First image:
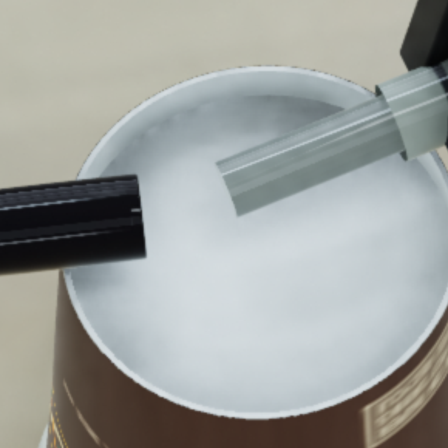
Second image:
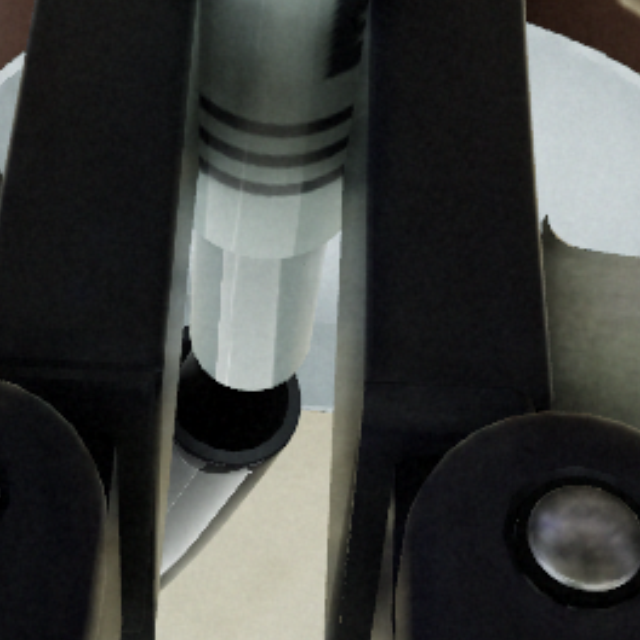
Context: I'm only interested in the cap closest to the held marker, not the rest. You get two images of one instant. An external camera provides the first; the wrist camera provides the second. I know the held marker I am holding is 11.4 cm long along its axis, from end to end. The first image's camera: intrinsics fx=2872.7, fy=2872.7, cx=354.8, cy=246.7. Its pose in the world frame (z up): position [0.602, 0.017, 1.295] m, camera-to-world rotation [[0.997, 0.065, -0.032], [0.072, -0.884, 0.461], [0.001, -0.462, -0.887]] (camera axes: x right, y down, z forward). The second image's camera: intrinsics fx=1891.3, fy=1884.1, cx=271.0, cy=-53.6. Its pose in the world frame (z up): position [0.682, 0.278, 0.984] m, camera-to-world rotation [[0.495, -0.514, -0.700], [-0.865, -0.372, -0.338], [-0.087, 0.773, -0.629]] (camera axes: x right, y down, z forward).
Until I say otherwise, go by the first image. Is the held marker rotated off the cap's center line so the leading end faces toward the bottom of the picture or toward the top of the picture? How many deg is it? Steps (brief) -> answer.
Leading end at (226, 190)
30 mm back along its center line: (410, 115)
If it were straight, that would be at (424, 167)
The difference has a component of 53.3 px toward the top of the picture
At about 6.67 px/mm, that's 53.3 / 6.67 = 8.0 mm
Its rear end leans asin(8.0 / 30) = 15° that way, so its leading end points toward the bottom of the picture
Answer: 15° down
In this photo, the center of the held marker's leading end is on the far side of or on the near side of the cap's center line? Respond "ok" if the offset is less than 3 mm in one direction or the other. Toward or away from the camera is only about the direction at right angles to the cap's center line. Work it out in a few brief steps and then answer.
The first image: leading end at (226, 190), cap at (142, 216)
The second image: leading end at (250, 332), cap at (227, 389)
Let g be the gap along the axis, d the offset away from the first image's camera, and s the offset downward in the first image
s ≈ -2.4 mm
In the first image it looks 12.8 mm out along the axis: 1.0 g = 12.8
In the second image it looks -1.0 mm across the axis (right is positive): -0.81 d + 0.58 s = -1.0
Solving: g = 12.8 mm, d = -0.5 mm
Answer: ok
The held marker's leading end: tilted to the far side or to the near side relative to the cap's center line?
near side
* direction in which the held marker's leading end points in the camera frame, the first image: [-0.92, 0.38, -0.10]
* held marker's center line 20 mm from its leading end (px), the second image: (262, 214)
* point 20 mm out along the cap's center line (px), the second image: (306, 275)
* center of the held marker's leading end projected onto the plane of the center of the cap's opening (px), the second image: (202, 403)
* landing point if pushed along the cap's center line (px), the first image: (140, 200)
